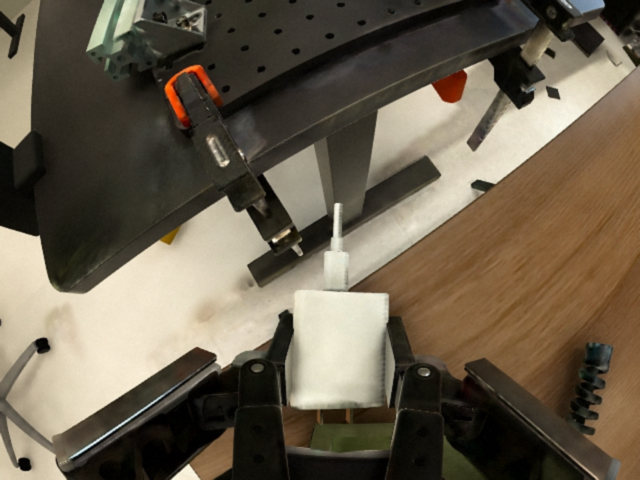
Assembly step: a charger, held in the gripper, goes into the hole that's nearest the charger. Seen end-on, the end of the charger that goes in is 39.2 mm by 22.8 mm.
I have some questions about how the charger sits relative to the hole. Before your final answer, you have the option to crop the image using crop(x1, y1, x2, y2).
crop(140, 100, 520, 480)
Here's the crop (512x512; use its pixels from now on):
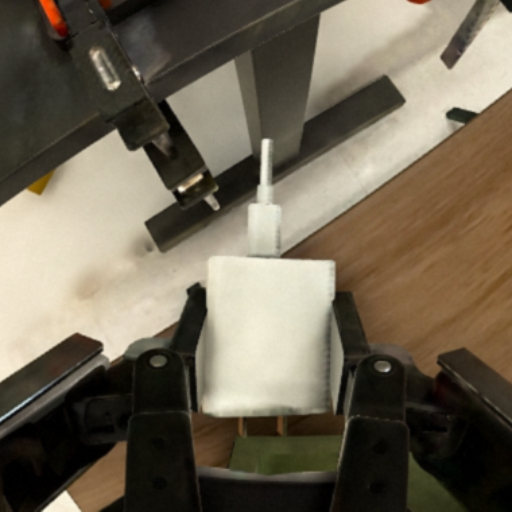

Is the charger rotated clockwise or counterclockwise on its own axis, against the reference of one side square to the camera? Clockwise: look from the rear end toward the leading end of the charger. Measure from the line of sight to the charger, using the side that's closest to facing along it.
Counterclockwise

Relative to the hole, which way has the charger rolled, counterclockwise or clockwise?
Counterclockwise

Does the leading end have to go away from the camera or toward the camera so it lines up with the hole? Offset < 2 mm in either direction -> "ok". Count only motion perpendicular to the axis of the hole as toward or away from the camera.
Away

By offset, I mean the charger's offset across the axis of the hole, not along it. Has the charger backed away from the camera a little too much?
No

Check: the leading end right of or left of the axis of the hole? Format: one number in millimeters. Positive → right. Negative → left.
-18.8

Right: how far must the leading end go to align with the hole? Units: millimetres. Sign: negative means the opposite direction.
+18.8

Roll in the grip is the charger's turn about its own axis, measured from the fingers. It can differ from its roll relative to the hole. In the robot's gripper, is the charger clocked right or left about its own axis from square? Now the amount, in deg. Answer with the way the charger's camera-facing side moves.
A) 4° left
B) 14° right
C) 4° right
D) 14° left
B

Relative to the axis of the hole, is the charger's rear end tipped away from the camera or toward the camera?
Away

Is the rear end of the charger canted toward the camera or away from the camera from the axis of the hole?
Away

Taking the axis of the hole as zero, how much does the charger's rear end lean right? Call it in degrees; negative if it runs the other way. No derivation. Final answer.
+1
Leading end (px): [262, 434]
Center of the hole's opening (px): [319, 467]
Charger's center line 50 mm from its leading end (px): [267, 280]
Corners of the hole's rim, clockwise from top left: [256, 453], [374, 450], [392, 480], [253, 485]
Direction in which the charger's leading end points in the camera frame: [-0.03, 0.96, -0.26]
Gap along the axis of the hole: 14.3 mm
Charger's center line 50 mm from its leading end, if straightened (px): [263, 280]
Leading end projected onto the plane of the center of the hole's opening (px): [261, 473]
